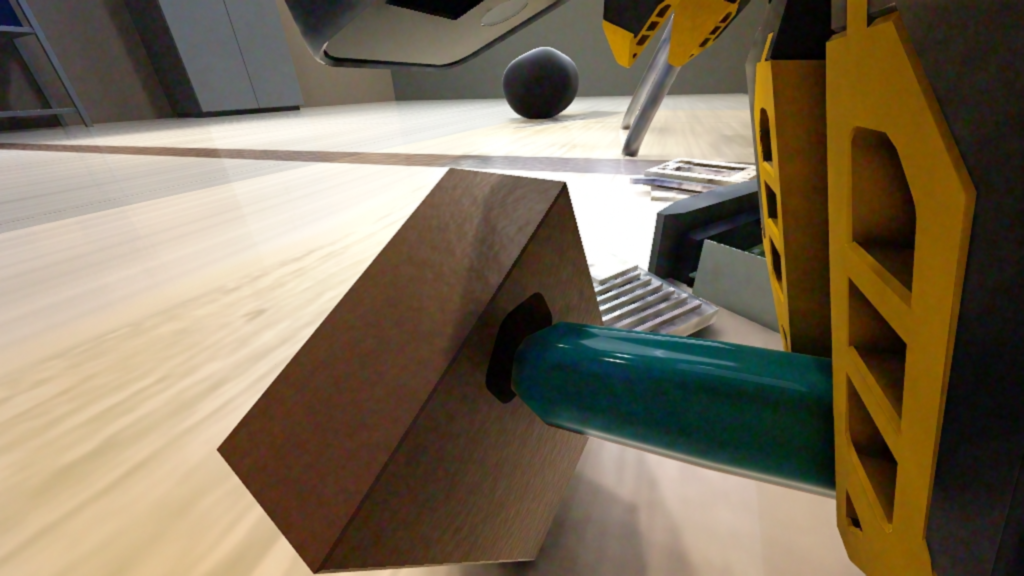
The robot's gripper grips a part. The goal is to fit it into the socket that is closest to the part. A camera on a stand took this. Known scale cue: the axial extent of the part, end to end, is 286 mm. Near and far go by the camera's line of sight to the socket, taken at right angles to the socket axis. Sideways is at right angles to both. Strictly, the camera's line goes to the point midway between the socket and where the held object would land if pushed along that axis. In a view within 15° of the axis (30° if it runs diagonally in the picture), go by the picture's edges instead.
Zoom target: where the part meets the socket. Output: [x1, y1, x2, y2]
[370, 26, 920, 576]
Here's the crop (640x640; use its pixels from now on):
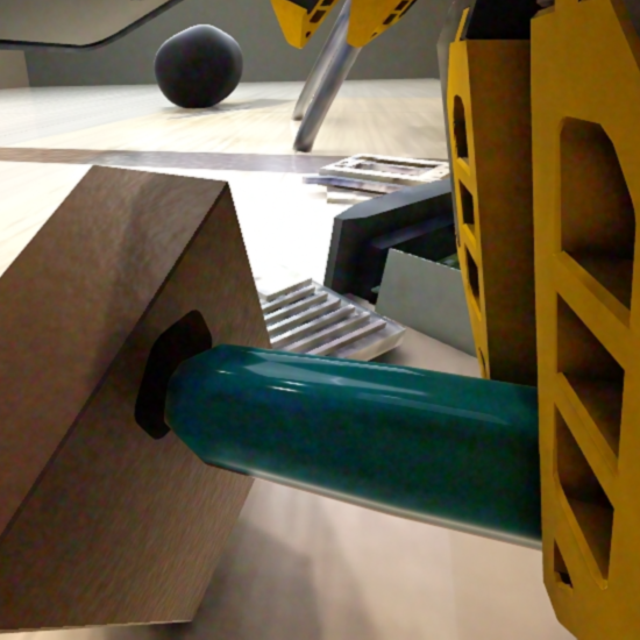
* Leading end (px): (173,395)
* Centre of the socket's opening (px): (177,375)
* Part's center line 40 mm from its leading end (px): (428,445)
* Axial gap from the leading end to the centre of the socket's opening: 2 mm
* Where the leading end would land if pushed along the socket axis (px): (166,391)
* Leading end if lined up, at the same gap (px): (184,378)
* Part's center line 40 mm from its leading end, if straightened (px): (421,508)

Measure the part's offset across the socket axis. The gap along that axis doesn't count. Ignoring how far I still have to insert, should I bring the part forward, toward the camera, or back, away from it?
I should bring it back.

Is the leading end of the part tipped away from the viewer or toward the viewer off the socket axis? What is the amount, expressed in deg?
Toward, 5°

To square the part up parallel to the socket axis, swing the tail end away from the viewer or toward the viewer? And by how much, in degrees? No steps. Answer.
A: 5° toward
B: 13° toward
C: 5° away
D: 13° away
A

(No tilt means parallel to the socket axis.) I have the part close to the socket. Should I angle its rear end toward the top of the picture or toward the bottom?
Bottom

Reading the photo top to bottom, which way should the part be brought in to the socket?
Toward the top
